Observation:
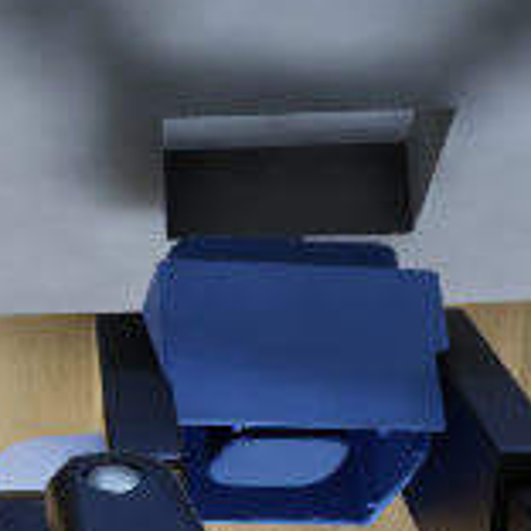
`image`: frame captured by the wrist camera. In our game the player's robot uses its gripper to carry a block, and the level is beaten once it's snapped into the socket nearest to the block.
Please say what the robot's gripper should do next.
Tilt the block's back end 2 degrees left and 6 degrees to the far side, pivoting on its leading end. Turn it 11 degrees counterclockwise, as seen from its back end. Move the block 5 mm right. Then slide it straight in.
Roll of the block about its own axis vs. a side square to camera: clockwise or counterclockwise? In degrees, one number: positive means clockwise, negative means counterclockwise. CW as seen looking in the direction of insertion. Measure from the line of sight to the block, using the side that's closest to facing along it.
16
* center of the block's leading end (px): (262, 294)
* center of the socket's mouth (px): (297, 180)
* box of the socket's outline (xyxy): [162, 107, 457, 241]
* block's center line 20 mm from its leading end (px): (276, 447)
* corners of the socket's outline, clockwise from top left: (162, 118), (457, 107), (413, 233), (165, 241)
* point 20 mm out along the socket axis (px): (306, 332)
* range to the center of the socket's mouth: 18.1 cm
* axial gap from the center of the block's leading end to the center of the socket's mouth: 15 mm
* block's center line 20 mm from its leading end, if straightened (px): (269, 453)
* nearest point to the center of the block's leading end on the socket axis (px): (303, 291)
